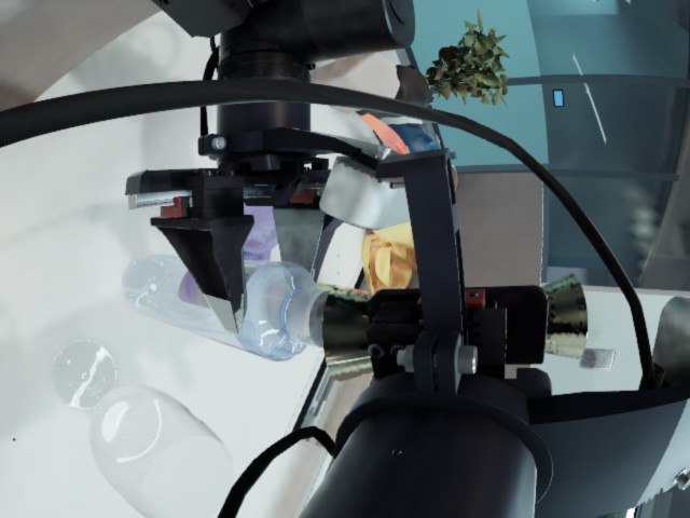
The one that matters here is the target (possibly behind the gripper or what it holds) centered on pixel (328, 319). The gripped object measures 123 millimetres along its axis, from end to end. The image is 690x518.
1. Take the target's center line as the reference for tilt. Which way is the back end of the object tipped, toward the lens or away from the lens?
Away from the lens
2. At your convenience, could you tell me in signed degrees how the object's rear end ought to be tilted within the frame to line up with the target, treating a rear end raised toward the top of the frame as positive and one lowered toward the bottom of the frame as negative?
-11.1°
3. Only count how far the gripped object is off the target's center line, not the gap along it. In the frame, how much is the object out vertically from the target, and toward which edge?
6.2 mm, toward the bottom edge
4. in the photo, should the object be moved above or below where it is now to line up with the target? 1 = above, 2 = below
1
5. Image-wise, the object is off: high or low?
Low
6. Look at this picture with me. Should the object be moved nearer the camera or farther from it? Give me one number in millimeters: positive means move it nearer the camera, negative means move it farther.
-2.2 mm
